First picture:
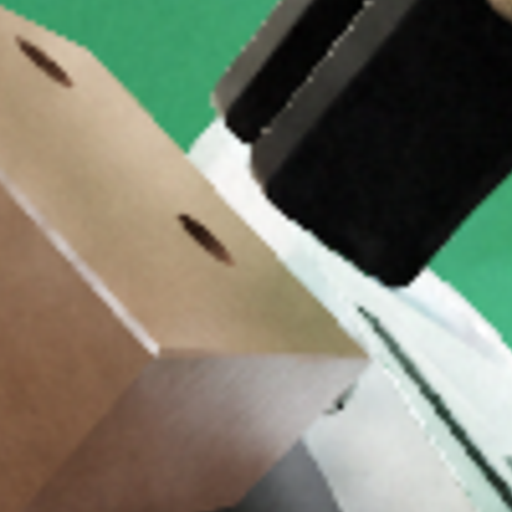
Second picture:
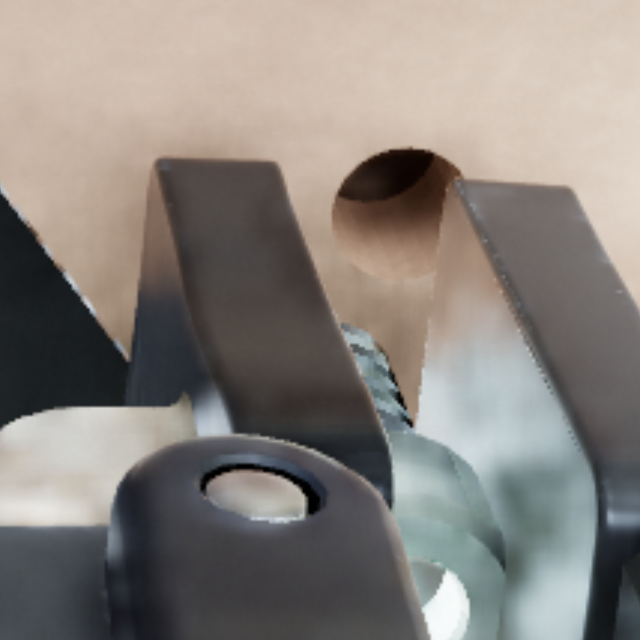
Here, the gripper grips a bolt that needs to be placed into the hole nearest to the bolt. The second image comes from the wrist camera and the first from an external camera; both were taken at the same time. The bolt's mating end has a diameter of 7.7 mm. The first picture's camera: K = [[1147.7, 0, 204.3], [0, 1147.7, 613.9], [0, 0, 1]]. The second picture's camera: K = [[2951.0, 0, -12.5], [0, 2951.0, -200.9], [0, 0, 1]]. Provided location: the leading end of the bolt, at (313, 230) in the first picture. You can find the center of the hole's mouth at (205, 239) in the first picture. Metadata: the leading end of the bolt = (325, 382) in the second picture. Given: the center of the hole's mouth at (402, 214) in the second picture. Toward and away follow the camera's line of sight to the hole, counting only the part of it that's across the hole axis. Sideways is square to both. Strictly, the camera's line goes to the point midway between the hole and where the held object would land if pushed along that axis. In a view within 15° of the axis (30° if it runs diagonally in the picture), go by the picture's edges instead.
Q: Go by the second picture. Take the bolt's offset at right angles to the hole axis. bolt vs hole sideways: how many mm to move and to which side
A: 8 mm, right
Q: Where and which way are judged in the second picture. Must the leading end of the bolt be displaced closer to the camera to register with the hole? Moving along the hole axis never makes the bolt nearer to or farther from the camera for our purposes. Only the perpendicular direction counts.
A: yes
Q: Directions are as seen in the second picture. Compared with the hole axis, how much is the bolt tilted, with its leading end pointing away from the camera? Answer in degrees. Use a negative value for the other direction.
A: +0.4
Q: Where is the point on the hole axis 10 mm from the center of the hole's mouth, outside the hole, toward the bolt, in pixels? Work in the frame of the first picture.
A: (262, 170)
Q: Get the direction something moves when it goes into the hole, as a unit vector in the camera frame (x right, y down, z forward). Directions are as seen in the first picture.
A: [-0.64, 0.63, 0.43]
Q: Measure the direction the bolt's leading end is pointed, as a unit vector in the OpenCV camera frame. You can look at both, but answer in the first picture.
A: [-0.64, 0.63, 0.44]
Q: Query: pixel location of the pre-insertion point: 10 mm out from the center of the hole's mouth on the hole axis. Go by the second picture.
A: (434, 287)
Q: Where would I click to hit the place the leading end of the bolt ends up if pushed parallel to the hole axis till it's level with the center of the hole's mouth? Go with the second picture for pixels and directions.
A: (301, 310)
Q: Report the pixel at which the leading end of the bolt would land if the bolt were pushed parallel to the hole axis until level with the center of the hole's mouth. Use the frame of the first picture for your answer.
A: (258, 291)
